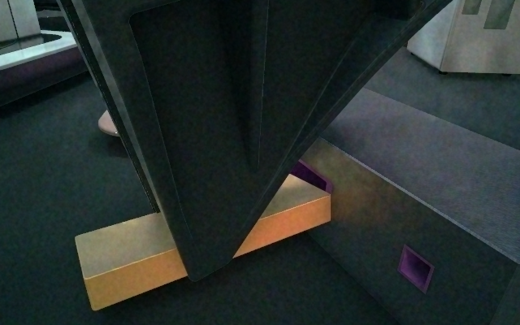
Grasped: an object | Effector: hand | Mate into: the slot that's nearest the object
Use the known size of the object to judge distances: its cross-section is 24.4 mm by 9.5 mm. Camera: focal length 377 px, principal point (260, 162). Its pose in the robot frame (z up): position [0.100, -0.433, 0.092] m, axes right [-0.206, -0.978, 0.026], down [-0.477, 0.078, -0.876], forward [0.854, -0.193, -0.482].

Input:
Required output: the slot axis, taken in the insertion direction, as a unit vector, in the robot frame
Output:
[0.30, -0.95, 0.00]
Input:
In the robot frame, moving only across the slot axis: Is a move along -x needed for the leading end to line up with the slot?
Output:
no
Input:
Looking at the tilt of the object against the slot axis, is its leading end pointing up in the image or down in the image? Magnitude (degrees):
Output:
1° up
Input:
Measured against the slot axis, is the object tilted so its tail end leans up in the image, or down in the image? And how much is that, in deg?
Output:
1° down
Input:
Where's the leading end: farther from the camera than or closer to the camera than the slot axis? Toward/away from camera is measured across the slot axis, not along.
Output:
closer
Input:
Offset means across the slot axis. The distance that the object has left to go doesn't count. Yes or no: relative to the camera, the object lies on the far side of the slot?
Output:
No
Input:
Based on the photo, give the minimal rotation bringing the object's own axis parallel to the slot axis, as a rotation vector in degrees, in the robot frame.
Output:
[0, 0, -1]
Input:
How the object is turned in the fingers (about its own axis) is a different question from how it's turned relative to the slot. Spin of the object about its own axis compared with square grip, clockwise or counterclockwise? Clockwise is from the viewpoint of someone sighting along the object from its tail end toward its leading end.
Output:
counterclockwise
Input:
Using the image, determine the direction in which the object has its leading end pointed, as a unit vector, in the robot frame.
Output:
[0.32, -0.95, 0.01]
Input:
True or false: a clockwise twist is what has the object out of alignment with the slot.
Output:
False
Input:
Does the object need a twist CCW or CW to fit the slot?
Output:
It needs an 11° twist CW.
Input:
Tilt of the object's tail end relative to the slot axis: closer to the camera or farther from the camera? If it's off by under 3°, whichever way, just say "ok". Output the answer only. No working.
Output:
ok
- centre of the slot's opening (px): (302, 178)
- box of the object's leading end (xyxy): [289, 173, 332, 220]
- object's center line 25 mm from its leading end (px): (247, 215)
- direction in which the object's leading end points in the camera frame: [0.86, -0.23, 0.45]
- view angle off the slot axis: 58°
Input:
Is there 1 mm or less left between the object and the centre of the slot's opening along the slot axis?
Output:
yes
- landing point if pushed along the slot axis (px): (311, 194)
